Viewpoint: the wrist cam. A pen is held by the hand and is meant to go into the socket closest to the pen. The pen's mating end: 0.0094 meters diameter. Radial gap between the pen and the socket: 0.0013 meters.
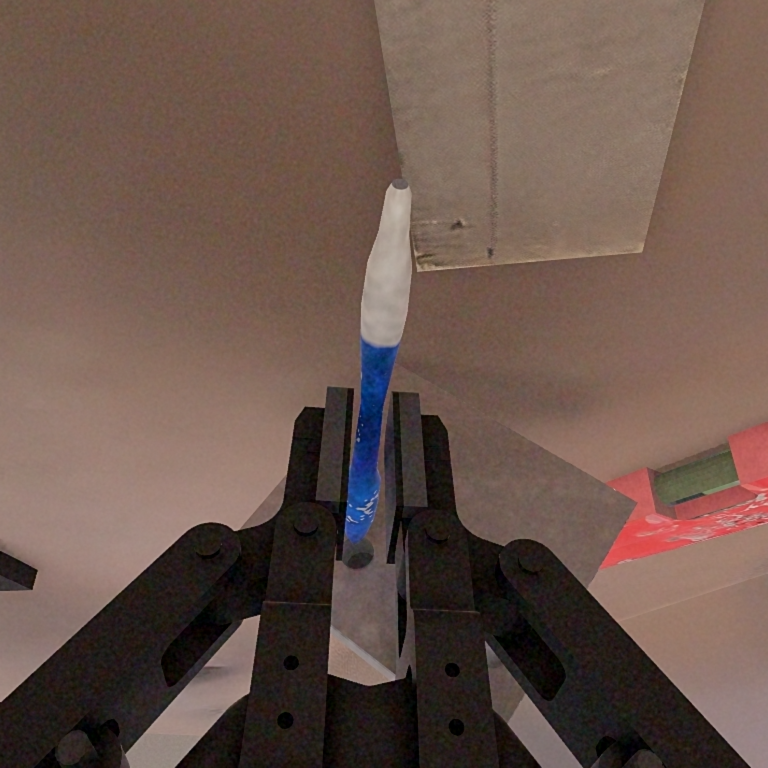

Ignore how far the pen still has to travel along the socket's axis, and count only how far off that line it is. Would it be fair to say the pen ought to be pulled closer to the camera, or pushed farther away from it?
pulled

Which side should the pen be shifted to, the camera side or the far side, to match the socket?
The camera side, 0.8 mm.

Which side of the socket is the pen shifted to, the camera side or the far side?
The far side, 0.8 mm.

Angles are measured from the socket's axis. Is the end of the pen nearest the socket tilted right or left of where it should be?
left

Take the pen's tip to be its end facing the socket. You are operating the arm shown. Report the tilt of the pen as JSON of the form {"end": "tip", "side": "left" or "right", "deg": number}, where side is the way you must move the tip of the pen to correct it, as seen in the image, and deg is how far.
{"end": "tip", "side": "right", "deg": 10}

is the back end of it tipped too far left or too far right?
right
